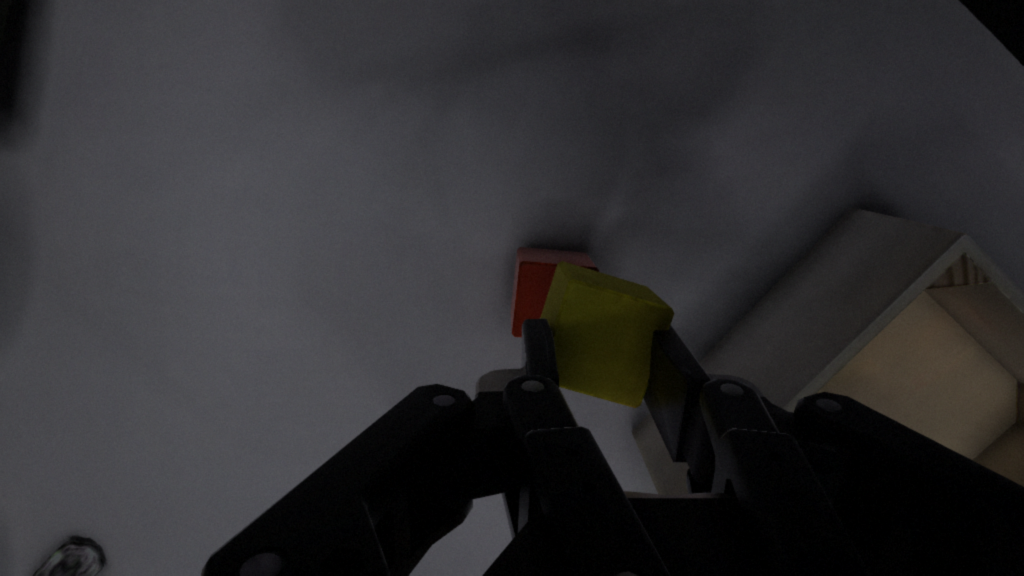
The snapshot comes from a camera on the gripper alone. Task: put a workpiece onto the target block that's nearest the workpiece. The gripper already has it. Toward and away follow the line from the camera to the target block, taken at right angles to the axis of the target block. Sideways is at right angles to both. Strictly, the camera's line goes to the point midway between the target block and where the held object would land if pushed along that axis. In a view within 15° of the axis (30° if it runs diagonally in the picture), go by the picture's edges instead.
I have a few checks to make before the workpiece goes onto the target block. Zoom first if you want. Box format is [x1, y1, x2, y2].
[480, 160, 710, 390]
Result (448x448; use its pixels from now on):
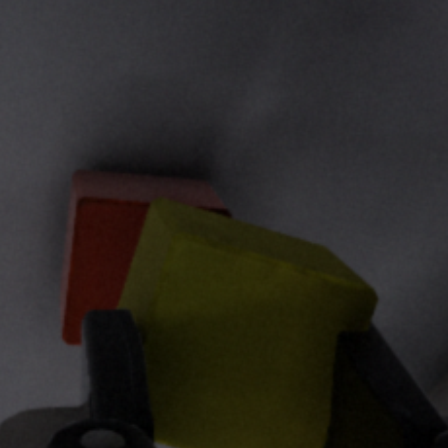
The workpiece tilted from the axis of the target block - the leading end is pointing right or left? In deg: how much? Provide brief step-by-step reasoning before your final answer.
Leading end at [213, 307]
20 mm back along its center line: [234, 345]
If it were straight, that would be at [233, 349]
The difference has a component of 2.7 px right
At about 6.91 px/mm, that's 2.7 / 6.91 = 0.4 mm
Its rear end leans asin(0.4 / 20) = 1° that way, so its leading end points left
Answer: Left, 1°
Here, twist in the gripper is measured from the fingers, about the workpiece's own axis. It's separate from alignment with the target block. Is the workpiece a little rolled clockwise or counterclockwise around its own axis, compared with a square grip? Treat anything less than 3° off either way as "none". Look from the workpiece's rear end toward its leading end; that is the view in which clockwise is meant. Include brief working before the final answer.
Across its leading end, its midline runs from [183, 391] to [243, 220]
Square in the fingers, that would run from [207, 395] to [219, 217]
So it's rolled about 15° clockwise
Answer: Clockwise
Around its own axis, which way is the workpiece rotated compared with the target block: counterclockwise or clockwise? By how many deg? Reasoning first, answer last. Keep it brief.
Across its leading end, its midline runs from [183, 391] to [243, 220]
Matched to the target block, that would run from [202, 394] to [224, 217]
So it's rolled about 12° clockwise
Answer: Clockwise, 12°
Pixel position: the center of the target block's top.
[146, 278]
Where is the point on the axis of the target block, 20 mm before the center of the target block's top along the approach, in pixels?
[156, 311]
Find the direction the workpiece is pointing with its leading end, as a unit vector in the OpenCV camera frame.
[-0.03, -0.23, 0.97]
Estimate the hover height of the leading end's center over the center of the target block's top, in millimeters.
31.2 mm
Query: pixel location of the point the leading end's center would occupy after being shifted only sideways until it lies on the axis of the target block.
[163, 332]
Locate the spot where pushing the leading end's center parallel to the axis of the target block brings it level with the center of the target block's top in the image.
[188, 257]
